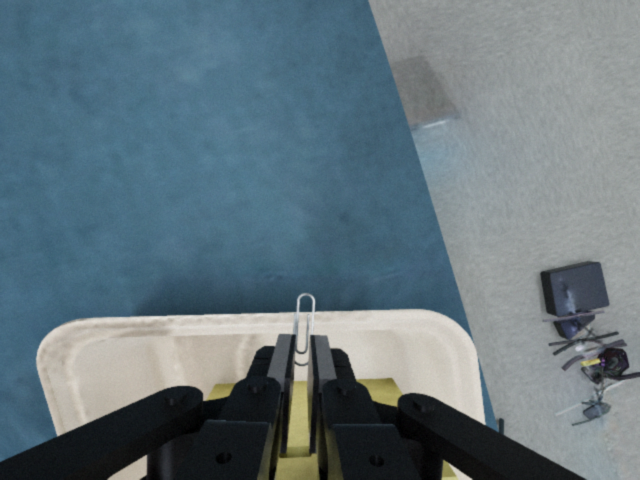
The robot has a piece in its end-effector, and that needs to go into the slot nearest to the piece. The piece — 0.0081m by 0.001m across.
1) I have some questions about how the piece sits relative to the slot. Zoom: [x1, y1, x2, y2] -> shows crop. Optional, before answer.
[210, 230, 460, 480]
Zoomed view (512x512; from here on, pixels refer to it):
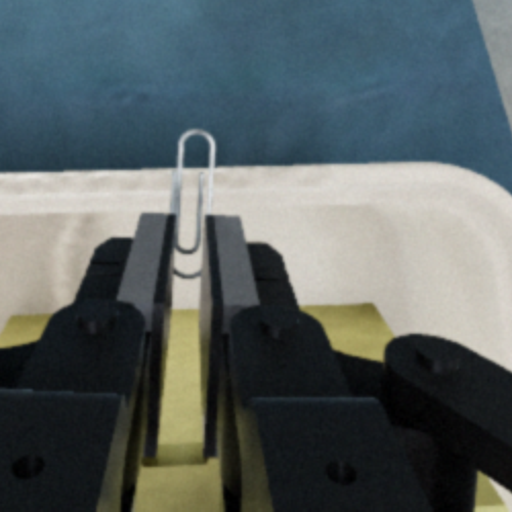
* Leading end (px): (186, 278)
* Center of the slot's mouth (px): (174, 454)
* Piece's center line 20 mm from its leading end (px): (192, 180)
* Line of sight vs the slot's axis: 56 degrees
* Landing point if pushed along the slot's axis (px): (187, 455)
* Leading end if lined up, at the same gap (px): (173, 278)

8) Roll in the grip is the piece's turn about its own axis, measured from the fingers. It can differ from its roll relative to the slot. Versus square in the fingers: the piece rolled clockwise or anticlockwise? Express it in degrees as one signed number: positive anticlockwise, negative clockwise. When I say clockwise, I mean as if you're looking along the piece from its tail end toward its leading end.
-5

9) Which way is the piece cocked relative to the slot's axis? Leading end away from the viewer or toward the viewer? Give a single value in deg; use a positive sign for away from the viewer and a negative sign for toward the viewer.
7

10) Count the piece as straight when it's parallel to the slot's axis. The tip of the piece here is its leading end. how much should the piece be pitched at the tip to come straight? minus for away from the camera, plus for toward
+7°

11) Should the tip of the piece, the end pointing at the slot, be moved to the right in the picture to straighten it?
Yes

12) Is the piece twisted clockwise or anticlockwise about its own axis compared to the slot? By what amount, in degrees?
6 degrees clockwise
